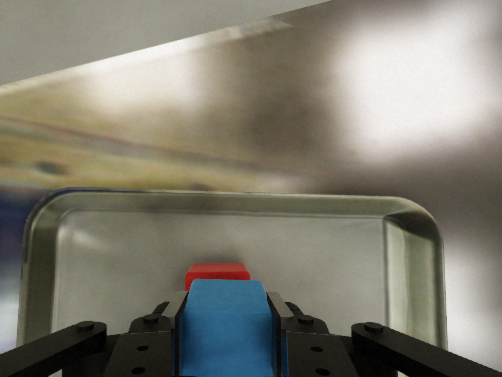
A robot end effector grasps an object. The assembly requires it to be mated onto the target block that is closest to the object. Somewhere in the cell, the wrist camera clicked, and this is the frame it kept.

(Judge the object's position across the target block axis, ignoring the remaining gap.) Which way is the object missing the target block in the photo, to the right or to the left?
It's missing it to the right.
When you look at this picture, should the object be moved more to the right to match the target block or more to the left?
left
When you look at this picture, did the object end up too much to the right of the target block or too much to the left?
right
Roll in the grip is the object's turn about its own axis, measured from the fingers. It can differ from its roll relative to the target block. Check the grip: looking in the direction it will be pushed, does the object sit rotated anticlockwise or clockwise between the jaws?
It sits rotated clockwise between the jaws.
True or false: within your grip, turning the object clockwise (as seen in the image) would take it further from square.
True
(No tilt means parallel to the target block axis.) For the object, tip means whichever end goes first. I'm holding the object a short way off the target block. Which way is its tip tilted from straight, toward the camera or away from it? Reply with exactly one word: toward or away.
toward
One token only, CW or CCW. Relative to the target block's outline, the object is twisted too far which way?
CW
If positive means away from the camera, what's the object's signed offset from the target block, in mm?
-1.6 mm
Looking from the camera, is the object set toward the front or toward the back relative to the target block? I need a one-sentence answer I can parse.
It is set toward the front.
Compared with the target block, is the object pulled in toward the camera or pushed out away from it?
Pulled in
